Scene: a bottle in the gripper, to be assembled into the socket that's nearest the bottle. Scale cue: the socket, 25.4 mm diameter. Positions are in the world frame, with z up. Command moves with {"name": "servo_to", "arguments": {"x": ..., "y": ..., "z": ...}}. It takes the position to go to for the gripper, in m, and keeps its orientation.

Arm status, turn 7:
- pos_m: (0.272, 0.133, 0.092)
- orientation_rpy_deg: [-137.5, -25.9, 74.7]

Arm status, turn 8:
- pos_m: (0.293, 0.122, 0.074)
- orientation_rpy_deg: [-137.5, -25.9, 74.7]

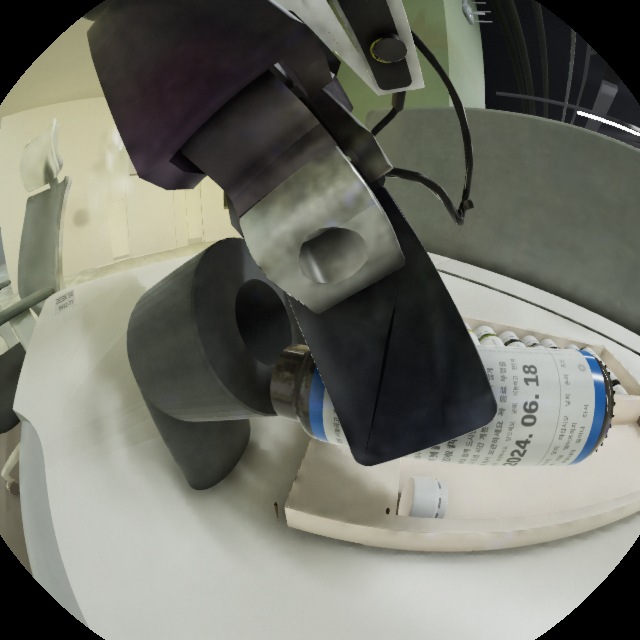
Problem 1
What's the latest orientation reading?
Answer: [-137.5, -25.9, 74.7]
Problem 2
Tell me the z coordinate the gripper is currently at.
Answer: 0.074
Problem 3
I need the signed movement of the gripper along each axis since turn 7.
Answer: (0.021, -0.011, -0.018)
